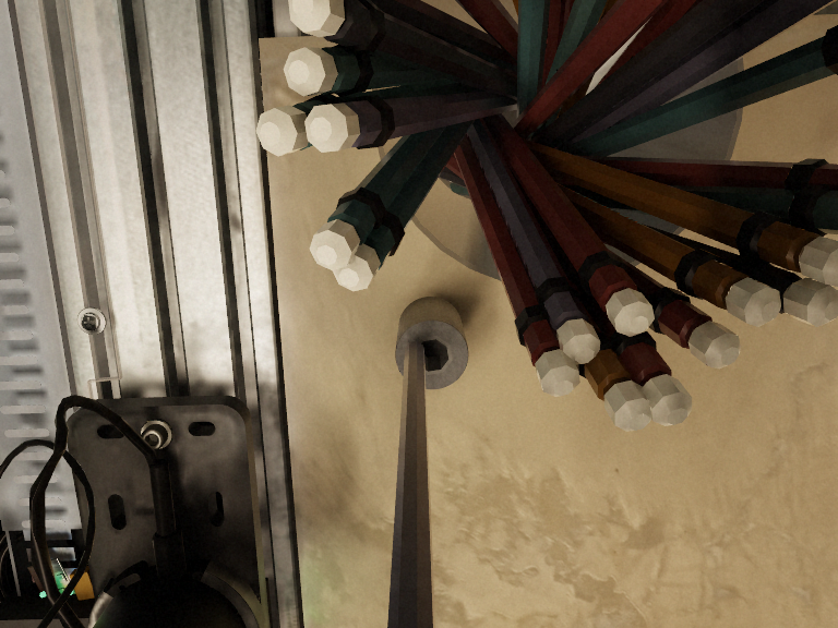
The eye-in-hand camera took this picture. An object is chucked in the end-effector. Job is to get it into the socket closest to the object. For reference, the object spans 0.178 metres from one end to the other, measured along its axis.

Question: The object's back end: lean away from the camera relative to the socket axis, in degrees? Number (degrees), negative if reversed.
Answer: -0.6
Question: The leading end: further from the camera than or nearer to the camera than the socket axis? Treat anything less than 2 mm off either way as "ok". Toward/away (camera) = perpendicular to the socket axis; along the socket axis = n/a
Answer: nearer
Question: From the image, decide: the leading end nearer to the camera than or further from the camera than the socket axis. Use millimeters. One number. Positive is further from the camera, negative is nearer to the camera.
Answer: -3.0
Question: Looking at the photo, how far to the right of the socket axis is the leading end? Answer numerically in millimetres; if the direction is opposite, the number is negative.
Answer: -6.2
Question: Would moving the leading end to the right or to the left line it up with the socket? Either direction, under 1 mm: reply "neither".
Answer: right
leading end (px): [414, 349]
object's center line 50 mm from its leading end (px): [414, 398]
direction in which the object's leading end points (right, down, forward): [0.00, -0.23, 0.97]
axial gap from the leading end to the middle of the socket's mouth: 2.4 mm
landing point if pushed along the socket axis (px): [414, 347]
